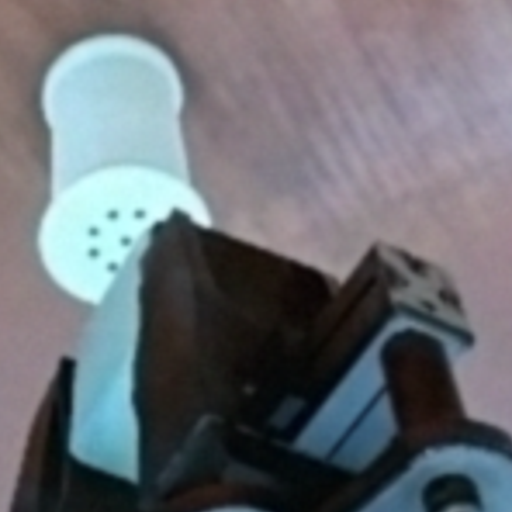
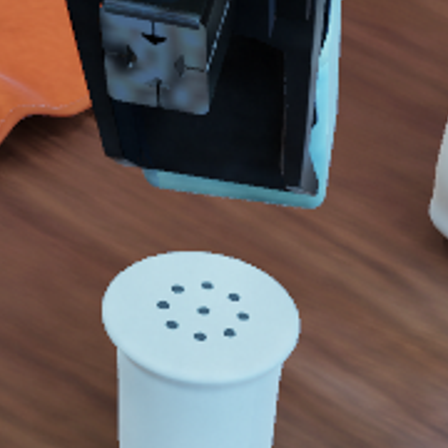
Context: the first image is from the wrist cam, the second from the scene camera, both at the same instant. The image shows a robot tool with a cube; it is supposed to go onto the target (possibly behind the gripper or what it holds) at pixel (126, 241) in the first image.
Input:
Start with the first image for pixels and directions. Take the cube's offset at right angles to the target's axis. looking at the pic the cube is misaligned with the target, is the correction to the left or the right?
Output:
to the left
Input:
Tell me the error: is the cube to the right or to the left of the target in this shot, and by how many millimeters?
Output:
To the right, 7.8 millimeters
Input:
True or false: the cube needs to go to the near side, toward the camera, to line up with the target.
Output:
False
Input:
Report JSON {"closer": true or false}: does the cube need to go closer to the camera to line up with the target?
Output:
{"closer": false}
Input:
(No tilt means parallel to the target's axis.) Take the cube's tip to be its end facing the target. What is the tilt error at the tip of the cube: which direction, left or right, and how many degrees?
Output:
Right, 5°
